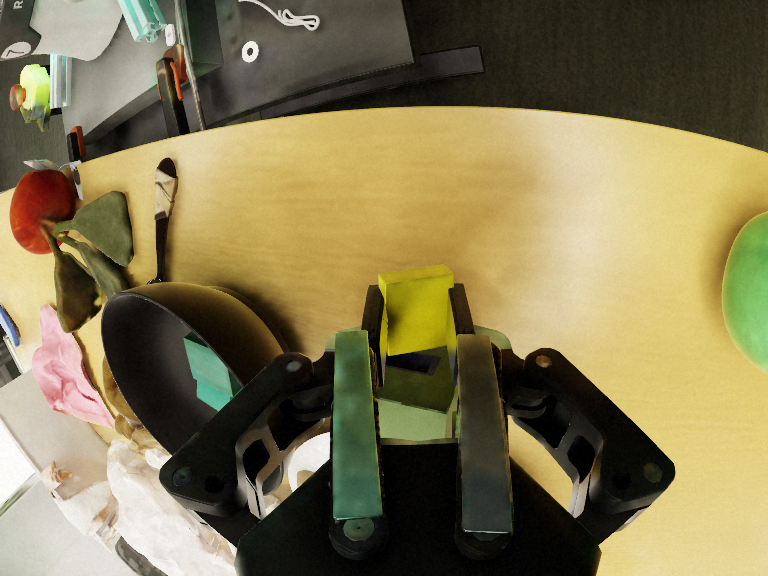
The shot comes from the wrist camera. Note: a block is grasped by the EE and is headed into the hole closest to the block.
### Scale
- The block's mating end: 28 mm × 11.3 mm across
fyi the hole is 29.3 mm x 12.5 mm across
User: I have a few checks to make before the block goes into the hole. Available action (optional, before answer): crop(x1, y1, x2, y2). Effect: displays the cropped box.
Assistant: crop(270, 240, 490, 460)
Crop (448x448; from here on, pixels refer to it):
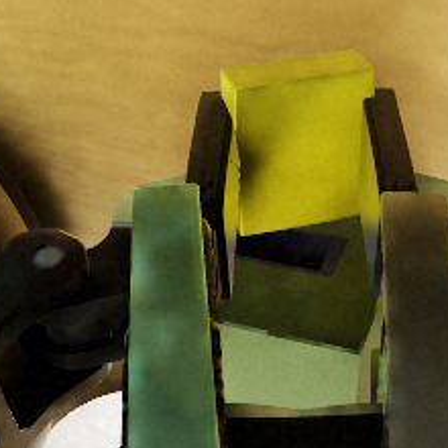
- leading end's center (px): (297, 213)
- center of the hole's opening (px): (265, 242)
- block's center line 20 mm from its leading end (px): (297, 127)
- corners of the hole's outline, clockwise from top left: (216, 216), (334, 239), (319, 271), (195, 245)
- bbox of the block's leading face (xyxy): [227, 189, 369, 238]
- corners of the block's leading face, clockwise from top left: (227, 210), (349, 189), (369, 214), (240, 238)
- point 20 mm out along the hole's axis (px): (264, 166)
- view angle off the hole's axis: 54 deg
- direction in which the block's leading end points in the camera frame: [0.04, 0.92, 0.40]
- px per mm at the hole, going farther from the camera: 2.6
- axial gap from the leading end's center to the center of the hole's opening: 13 mm
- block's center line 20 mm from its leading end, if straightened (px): (298, 128)
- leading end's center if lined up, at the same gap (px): (264, 194)
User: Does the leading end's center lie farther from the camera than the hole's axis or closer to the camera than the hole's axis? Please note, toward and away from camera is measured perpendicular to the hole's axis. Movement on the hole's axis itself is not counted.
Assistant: closer
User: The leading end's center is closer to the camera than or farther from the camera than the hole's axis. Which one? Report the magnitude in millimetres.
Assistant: 7 mm closer
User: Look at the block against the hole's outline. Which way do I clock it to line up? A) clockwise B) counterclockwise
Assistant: A
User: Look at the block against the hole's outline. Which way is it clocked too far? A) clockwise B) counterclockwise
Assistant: B
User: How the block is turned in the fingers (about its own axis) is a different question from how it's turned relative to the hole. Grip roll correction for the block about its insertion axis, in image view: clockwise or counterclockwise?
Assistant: clockwise
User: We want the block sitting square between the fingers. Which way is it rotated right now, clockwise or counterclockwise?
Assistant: Right now it's rotated counterclockwise, by 17°.
